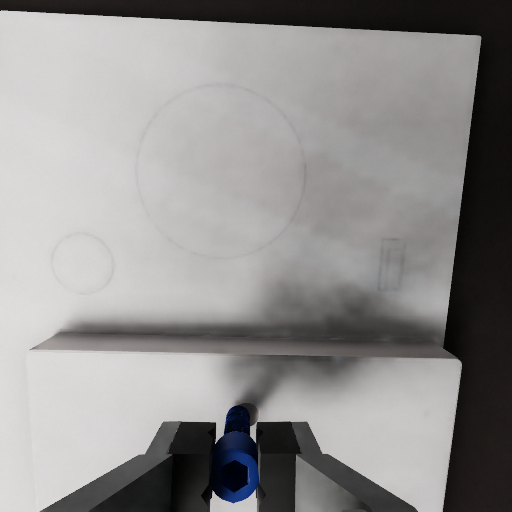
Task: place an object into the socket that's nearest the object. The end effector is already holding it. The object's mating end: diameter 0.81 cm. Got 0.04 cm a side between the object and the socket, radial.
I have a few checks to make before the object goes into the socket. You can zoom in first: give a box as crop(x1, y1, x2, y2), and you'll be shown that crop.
crop(160, 352, 320, 512)
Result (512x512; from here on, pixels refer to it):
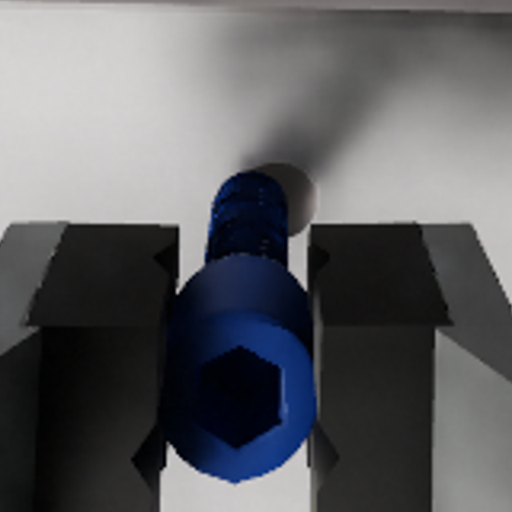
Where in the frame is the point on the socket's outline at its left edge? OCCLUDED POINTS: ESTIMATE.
(235, 201)
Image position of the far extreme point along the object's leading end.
(248, 246)
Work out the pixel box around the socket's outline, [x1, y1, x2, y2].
[235, 164, 317, 239]
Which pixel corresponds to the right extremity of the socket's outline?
(317, 203)
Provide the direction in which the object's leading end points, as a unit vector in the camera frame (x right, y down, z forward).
[-0.03, 0.07, 1.00]
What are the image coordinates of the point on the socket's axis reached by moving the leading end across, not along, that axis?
(276, 208)
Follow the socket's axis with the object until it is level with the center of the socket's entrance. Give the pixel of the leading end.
(250, 200)
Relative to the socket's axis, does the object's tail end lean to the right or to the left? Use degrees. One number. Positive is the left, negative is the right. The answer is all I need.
0
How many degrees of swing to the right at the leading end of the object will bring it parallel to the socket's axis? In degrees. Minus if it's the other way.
0
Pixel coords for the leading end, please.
(249, 206)
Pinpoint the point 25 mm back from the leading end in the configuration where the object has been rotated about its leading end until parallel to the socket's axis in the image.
(236, 424)
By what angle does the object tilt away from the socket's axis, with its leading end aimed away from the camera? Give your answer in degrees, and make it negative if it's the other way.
11
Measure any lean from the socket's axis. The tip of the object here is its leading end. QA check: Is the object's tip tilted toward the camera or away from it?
The tip is tilted 11° away from the camera.
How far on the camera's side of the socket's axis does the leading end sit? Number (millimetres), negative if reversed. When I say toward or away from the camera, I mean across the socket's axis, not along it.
0.1
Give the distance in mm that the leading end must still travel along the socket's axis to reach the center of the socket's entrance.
1.0 mm
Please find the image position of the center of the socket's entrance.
(276, 202)
